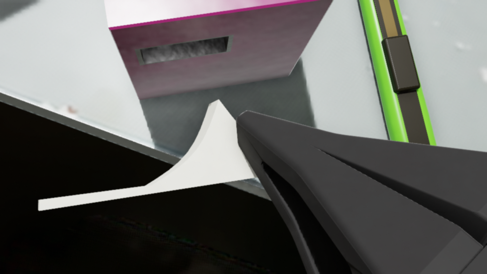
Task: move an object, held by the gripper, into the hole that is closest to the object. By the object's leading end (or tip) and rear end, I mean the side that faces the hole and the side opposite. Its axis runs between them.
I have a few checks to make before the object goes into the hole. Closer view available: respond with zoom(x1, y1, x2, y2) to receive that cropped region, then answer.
zoom(100, 0, 330, 230)
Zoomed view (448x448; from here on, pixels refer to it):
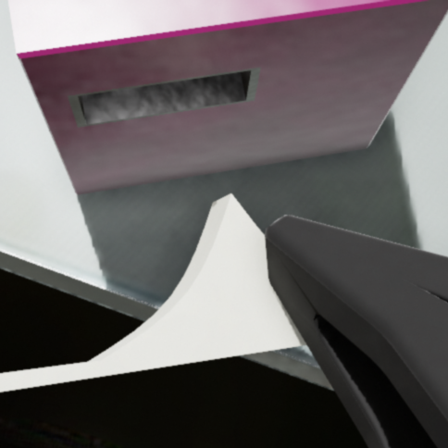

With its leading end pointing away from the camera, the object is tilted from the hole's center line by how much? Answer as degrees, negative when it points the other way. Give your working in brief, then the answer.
If it were straight, the object would be seen about 76° from end-on
It's seen about 83° from end-on
Its rear end leans 83 - 76 = 7° away from the camera, so its leading end points towards the camera
Answer: -7

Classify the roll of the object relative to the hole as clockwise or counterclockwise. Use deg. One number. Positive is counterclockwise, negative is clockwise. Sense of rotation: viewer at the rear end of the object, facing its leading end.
-17

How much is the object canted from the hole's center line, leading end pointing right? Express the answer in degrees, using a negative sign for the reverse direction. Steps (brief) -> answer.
Leading end at (222, 197)
20 mm back along its center line: (239, 317)
If it were straight, that would be at (244, 315)
The difference has a component of 5.5 px left
At about 6.12 px/mm, that's 5.5 / 6.12 = 0.9 mm
Its rear end leans asin(0.9 / 20) = 3° that way, so its leading end points right
Answer: 3

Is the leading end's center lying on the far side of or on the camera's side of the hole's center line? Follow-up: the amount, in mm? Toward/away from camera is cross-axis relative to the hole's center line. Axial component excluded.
13.5 mm to the far side
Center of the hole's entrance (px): (166, 98)
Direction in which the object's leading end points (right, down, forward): [-0.14, -0.99, 0.05]
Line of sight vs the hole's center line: 70°
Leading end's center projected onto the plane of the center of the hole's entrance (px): (207, 119)
